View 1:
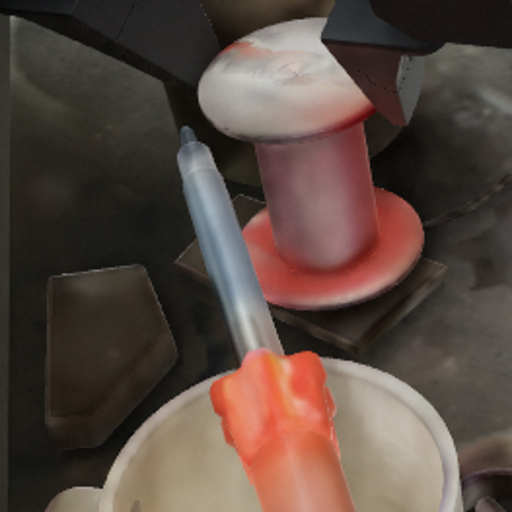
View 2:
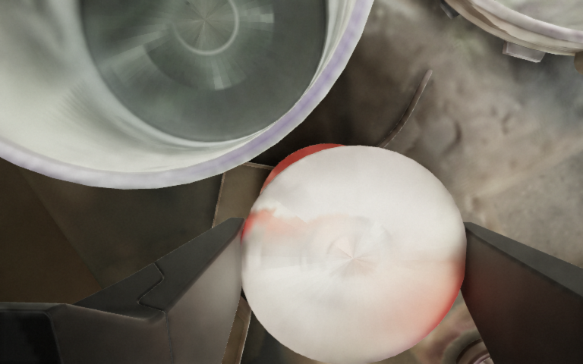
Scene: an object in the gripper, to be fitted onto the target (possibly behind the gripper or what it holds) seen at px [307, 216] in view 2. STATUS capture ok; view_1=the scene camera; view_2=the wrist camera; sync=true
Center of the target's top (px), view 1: (305, 264)
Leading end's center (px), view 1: (328, 248)
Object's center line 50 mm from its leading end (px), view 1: (303, 118)
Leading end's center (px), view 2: (326, 211)
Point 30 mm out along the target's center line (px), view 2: (313, 239)
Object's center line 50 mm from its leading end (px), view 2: (341, 243)
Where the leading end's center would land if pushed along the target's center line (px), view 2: (324, 208)
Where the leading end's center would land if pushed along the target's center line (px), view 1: (331, 260)
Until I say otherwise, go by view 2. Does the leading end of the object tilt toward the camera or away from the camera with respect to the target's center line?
Away
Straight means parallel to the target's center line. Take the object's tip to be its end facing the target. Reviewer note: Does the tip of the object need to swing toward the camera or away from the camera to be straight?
The tip needs to swing 4° toward the camera.
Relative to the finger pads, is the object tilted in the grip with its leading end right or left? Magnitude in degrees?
Left, 1°
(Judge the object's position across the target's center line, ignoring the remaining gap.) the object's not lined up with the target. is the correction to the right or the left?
to the left
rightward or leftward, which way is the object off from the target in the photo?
rightward
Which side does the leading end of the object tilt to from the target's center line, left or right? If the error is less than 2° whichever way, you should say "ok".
ok
